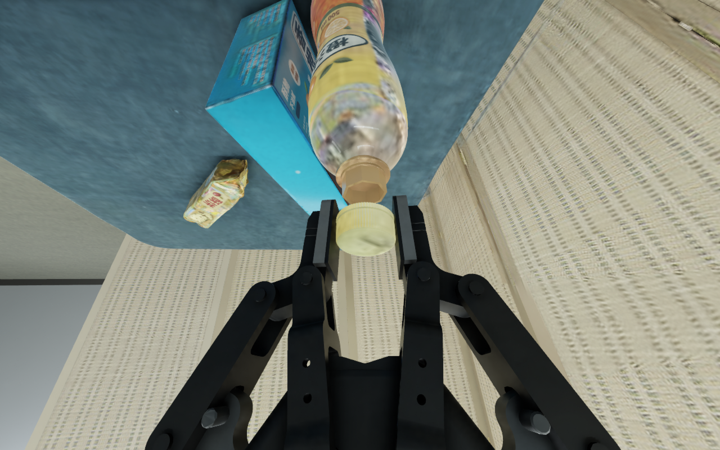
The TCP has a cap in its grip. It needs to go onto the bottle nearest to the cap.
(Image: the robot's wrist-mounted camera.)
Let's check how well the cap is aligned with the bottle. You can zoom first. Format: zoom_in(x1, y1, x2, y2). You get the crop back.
zoom_in(310, 150, 410, 250)
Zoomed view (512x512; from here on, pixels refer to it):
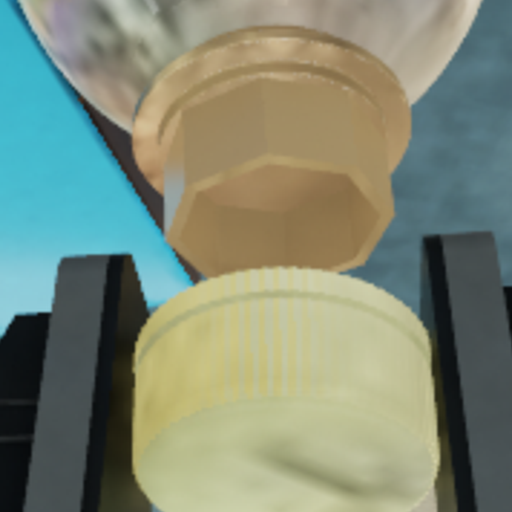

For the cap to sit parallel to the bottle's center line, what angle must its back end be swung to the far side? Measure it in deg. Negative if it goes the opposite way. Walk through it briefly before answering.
Leading end at [283, 361]
10 mm back along its center line: [283, 444]
If it were straight, that would be at [289, 449]
The difference has a component of 4.6 px to the near side
At about 4.36 px/mm, that's 4.6 / 4.36 = 1.1 mm
Its back end leans asin(1.1 / 10) = 6° that way, so its leading end points to the far side
Final answer: 6

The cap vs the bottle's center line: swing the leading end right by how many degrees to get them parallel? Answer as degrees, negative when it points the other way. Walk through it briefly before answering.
Leading end at [283, 361]
10 mm back along its center line: [283, 444]
If it were straight, that would be at [289, 449]
The difference has a component of 5.8 px left
At about 10.15 px/mm, that's 5.8 / 10.15 = 0.6 mm
Its back end leans asin(0.6 / 10) = 3° that way, so its leading end points right
Final answer: -3

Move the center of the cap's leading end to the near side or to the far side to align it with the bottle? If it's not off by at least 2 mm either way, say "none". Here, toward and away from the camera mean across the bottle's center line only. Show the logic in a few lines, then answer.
Leading end at [283, 361], bottle at [279, 227]
Gap along the axis ≈ 16.3 mm
Pushed straight on, it lands at [274, 231]
Its miss has a component of 2.8 px to the far side
Scale that way ≈ 5.41 px/mm
Offset = 2.8 / 5.41 = 0.5 mm
Final answer: none

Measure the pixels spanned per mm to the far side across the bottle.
5.4

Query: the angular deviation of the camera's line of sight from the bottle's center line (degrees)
54 deg

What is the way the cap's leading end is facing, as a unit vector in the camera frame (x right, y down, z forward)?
[0.01, -0.83, 0.56]

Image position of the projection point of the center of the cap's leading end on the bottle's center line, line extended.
[288, 358]
